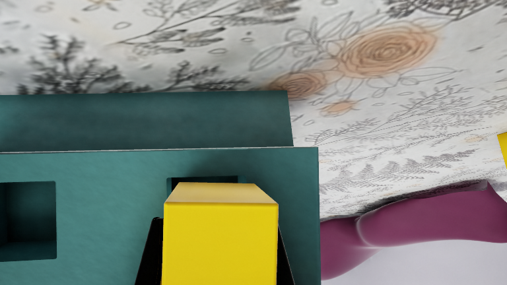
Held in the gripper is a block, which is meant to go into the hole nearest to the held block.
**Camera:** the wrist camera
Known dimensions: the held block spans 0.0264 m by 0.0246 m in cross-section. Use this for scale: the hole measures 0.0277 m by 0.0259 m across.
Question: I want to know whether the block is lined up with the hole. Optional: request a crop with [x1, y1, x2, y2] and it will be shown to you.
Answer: [140, 95, 330, 285]
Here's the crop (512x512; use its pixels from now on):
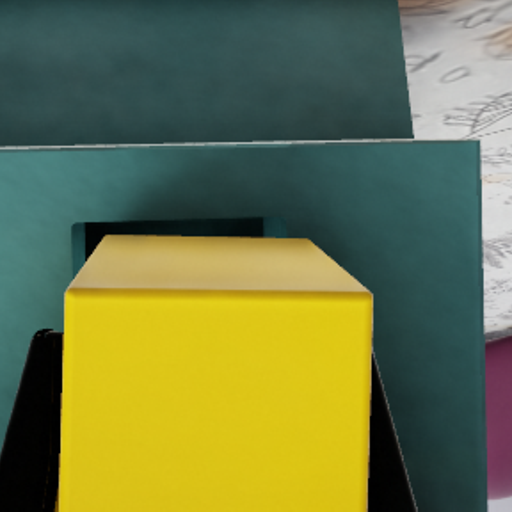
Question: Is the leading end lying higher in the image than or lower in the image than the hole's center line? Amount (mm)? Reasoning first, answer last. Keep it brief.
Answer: Leading end at (205, 331), hole at (182, 319)
Gap along the axis ≈ 1.2 mm
Pushed straight in, it lands at (204, 330)
Its miss has a component of 10.7 px down in the image
Scale that way ≈ 7.74 px/mm
Offset = 10.7 / 7.74 = 1.4 mm
Answer: 1.4 mm lower
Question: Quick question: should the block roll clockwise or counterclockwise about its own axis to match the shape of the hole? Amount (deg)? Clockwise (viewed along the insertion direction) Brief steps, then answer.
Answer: Across its leading end, its midline runs from (100, 330) to (307, 332)
Matched to the hole, that would run from (100, 335) to (307, 327)
So it's rolled about 3° clockwise
Answer: 3 degrees counterclockwise
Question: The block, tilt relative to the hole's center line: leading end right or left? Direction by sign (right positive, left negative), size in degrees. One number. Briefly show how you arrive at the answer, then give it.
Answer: Leading end at (205, 331)
50 mm back along its center line: (217, 435)
If it were straight, that would be at (234, 431)
The difference has a component of 16.9 px left
At about 11.78 px/mm, that's 16.9 / 11.78 = 1.4 mm
Its back end leans asin(1.4 / 50) = 2° that way, so its leading end points right
Answer: 2
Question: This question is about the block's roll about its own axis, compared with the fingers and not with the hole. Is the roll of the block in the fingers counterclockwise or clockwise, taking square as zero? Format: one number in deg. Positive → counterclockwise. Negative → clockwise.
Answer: -1
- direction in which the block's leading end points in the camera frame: [-0.11, 0.00, 0.99]
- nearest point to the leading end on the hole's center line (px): (182, 321)
